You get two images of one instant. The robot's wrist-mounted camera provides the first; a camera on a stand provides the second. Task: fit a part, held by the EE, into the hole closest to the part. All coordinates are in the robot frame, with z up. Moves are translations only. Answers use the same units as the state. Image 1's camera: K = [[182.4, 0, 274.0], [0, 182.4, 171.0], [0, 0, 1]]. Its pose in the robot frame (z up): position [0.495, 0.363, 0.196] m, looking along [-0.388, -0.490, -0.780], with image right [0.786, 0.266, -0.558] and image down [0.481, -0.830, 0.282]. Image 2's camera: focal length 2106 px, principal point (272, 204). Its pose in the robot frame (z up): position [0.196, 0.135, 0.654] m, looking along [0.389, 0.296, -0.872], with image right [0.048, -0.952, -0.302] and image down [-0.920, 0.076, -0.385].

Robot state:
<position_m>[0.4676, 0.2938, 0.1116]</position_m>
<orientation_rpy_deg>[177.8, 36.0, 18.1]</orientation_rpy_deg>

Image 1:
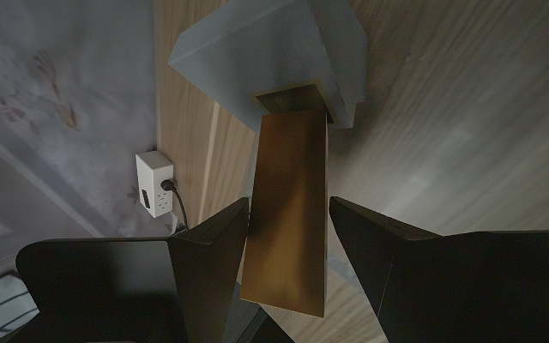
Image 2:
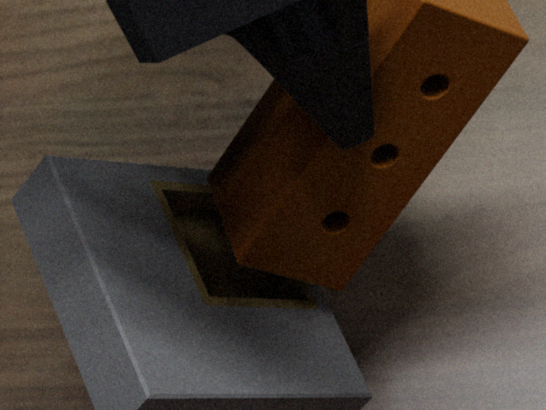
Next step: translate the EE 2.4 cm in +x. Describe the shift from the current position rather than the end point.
[0.0240, 0.0000, 0.0000]
